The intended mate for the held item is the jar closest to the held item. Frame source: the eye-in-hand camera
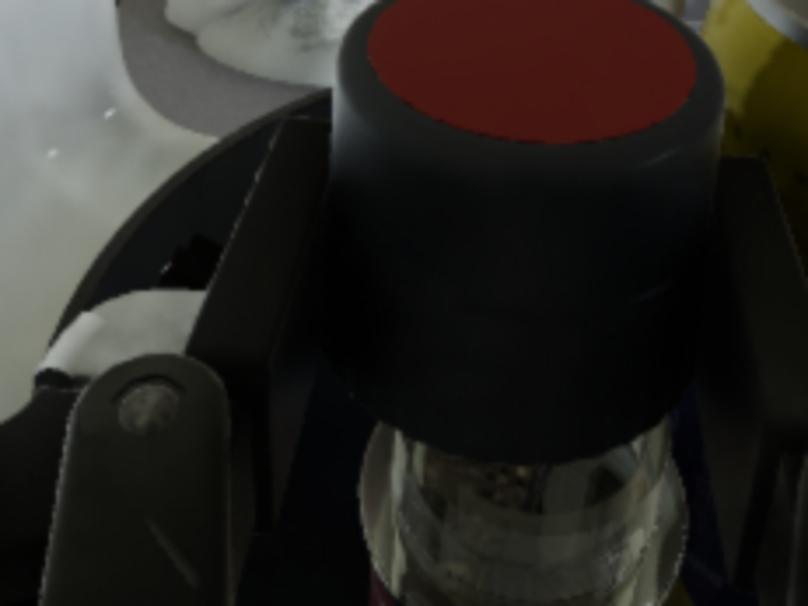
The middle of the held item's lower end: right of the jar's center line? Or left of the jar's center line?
left

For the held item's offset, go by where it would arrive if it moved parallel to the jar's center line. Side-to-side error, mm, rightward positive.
-4 mm
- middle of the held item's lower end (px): (508, 304)
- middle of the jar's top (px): (533, 406)
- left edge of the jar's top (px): (397, 384)
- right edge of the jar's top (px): (672, 429)
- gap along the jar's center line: 15 mm
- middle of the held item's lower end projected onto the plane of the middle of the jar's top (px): (497, 401)
